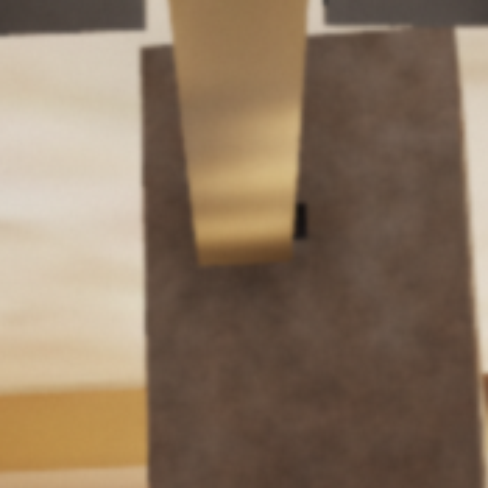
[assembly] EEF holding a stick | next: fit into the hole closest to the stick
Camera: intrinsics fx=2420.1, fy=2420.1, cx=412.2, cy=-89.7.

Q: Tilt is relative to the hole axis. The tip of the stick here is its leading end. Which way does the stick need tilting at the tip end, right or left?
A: Right
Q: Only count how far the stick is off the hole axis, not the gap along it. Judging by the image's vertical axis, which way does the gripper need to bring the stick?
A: Up
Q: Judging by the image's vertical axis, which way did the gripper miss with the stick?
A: Down
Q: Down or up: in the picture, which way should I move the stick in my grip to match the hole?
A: up
